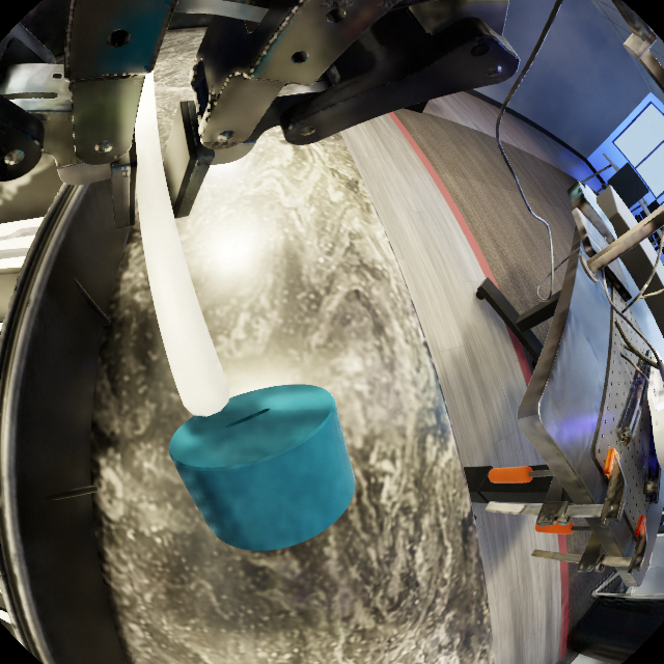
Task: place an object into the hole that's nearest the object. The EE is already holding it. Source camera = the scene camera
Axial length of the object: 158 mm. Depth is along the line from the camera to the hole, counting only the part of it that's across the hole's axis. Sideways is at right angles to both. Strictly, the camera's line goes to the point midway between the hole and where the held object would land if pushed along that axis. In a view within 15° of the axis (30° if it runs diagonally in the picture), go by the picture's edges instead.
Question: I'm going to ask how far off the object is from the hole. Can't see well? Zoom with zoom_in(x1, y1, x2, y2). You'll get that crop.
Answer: zoom_in(70, 250, 320, 500)
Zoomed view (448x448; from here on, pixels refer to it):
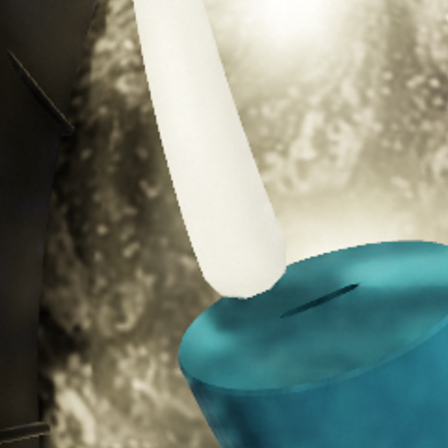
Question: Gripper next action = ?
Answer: Tilt the object's tail end 3° to the right and 14° nearer to the camera, pivoting on its leading end. Move the object 8.3 mm to the right and 4.2 mm further from the camera. Then guide it straight in.
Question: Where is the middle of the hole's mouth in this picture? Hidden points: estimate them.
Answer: [321, 300]
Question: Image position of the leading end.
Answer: [259, 293]
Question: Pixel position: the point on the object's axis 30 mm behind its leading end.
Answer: [186, 93]
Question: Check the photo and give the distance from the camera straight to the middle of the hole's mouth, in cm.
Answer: 8.4 cm
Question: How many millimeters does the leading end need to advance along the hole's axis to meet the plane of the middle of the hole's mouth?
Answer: 5.7 mm
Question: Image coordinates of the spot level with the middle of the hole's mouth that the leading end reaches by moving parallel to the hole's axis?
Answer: [272, 329]
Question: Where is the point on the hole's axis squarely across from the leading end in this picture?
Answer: [309, 266]
